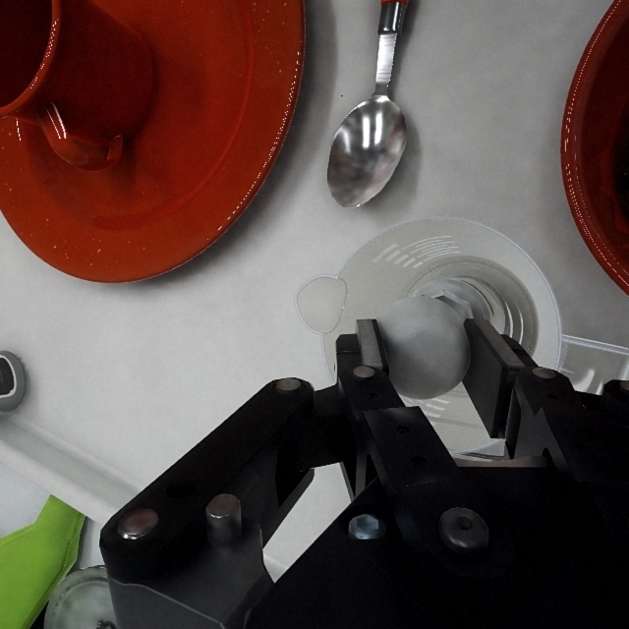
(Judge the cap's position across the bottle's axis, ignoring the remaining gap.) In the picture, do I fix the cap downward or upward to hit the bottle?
Fix it upward in the picture.
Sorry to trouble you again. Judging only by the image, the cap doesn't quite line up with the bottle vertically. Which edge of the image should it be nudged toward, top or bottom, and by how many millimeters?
Top, 5 mm
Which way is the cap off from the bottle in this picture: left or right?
left
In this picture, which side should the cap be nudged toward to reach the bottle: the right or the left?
It should be nudged toward the right.
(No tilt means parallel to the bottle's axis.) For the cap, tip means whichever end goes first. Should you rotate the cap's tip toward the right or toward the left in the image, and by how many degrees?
Toward the right, 21°
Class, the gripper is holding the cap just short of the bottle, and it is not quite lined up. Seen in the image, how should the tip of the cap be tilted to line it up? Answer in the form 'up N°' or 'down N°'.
down 20°
